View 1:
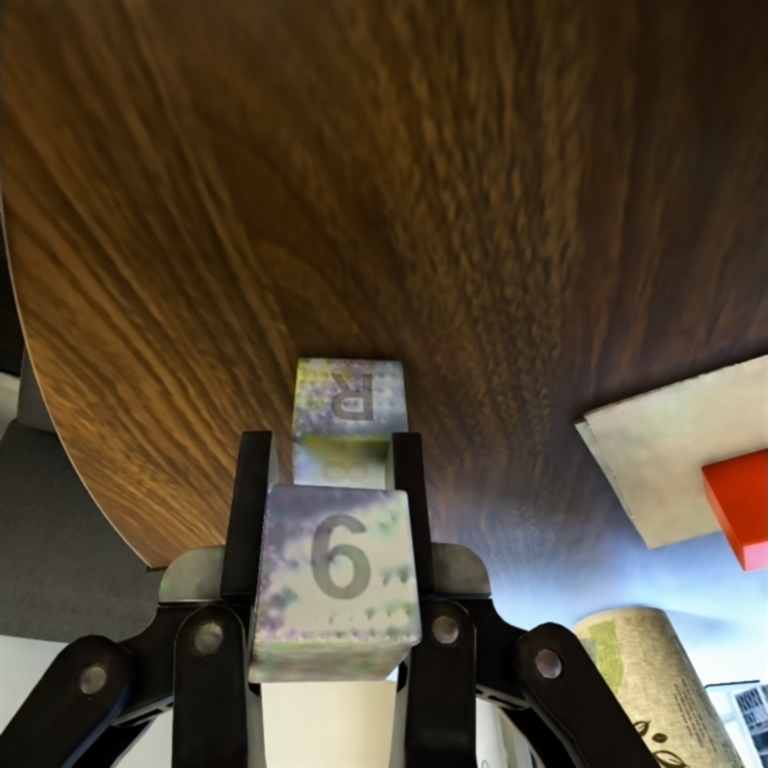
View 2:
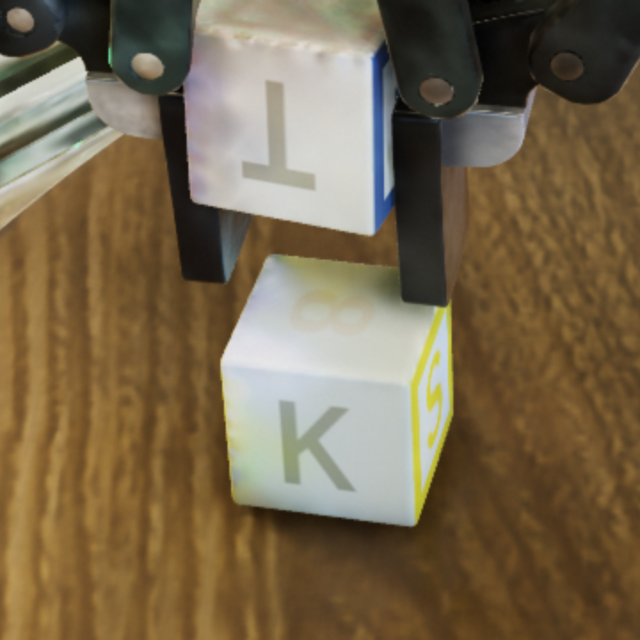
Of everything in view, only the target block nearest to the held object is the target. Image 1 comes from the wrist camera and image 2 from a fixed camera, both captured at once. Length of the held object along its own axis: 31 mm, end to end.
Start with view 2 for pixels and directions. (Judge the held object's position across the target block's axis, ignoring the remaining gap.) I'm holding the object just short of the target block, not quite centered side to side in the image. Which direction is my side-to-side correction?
Rightward.
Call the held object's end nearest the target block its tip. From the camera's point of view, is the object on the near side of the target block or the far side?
The far side.
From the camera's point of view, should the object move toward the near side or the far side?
Toward the near side.
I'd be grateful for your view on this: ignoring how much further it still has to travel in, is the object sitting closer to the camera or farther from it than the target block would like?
farther
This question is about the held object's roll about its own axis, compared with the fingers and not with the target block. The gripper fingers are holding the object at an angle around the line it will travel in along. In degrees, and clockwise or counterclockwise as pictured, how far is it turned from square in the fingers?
9 degrees, clockwise
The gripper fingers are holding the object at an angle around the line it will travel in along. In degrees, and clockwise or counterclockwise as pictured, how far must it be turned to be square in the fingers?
9 degrees, counterclockwise
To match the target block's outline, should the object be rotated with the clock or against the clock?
against
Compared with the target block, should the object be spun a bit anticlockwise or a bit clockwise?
anticlockwise
